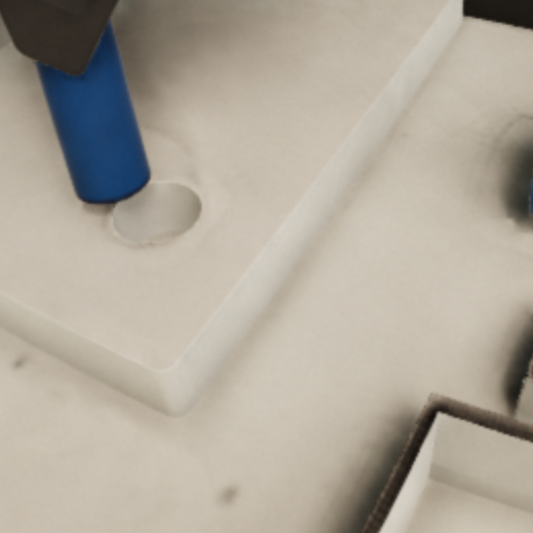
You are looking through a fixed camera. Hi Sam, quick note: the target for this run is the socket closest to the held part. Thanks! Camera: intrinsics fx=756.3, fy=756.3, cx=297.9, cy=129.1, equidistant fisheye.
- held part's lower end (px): (113, 183)
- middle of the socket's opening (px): (156, 211)
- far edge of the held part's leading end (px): (109, 165)
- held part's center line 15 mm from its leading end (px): (93, 116)
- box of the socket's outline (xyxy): [112, 181, 200, 242]
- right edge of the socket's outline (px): (200, 199)
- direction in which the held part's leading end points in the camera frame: [0.13, 0.87, 0.48]
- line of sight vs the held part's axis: 61°
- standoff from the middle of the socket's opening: 2 mm
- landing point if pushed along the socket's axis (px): (116, 193)
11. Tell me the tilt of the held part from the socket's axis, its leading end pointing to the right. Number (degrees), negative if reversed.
2
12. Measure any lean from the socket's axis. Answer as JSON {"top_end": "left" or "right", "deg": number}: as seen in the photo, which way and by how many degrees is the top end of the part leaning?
{"top_end": "left", "deg": 2}
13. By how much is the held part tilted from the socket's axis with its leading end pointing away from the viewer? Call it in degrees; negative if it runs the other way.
-9
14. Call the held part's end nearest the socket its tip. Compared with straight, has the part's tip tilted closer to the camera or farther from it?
Closer to the camera.
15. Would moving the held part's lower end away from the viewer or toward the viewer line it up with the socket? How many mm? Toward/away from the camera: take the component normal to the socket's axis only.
toward, 8 mm
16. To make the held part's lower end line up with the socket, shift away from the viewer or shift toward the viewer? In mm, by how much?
toward, 8 mm
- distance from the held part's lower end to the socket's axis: 11 mm
